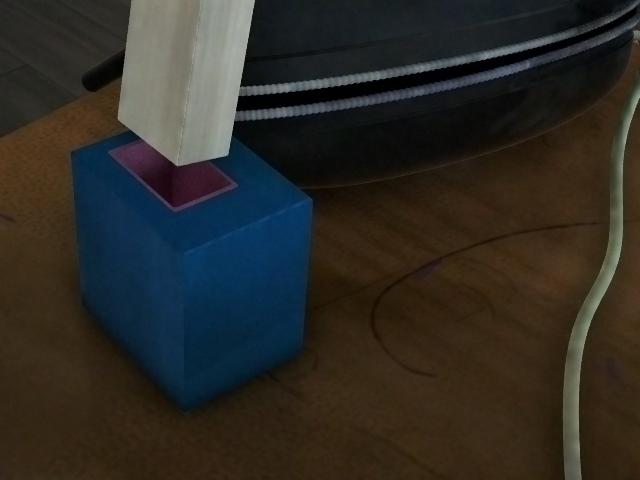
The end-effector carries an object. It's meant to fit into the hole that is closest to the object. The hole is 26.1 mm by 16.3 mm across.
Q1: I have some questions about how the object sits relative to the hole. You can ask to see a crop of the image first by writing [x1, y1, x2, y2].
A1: [40, 0, 320, 280]
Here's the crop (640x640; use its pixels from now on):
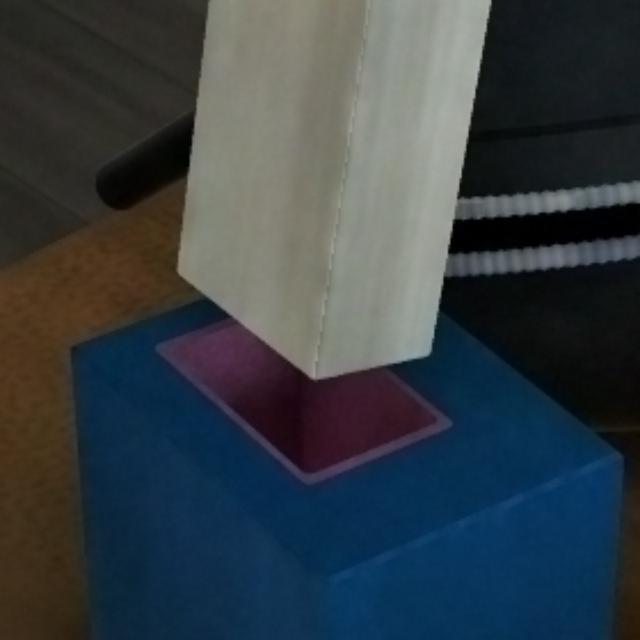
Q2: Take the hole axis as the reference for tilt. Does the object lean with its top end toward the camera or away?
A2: away
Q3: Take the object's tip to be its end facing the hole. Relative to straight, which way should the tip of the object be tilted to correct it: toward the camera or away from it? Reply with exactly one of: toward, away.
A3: away
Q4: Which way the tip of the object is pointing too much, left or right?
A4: It points too much to the left.
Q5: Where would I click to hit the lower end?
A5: (302, 315)
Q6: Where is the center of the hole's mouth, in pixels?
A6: (302, 385)
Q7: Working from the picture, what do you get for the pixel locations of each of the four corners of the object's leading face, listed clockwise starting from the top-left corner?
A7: (173, 273), (292, 253), (432, 357), (312, 383)
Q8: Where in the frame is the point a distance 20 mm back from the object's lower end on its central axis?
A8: (328, 133)
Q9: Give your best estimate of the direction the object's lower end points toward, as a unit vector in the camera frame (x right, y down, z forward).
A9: [-0.19, 0.85, 0.50]
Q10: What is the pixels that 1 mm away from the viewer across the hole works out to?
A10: 5.7
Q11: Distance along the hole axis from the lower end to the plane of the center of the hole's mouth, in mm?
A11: 8.6 mm
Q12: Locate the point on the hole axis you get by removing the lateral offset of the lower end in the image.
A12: (301, 316)
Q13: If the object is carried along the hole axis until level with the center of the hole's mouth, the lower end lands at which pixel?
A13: (303, 384)
